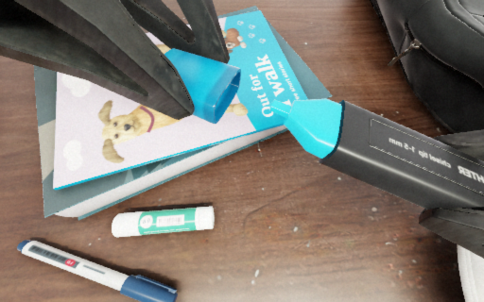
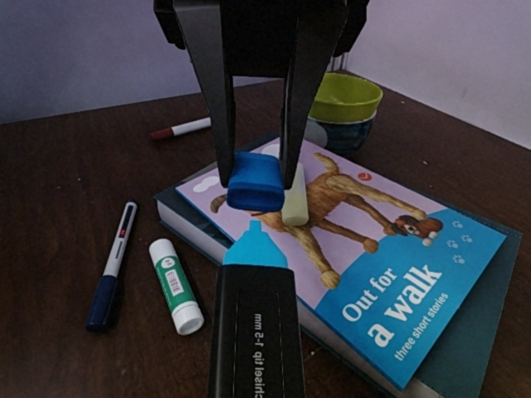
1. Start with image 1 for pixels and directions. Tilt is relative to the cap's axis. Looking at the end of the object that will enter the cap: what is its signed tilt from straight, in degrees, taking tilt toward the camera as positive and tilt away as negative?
5°
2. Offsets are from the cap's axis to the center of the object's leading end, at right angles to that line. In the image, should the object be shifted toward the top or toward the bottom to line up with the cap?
Toward the bottom
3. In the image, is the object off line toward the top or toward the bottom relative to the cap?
Toward the top
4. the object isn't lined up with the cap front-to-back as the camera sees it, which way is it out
forward, toward the camera
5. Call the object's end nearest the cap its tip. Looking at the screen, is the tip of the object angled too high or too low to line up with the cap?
Too high
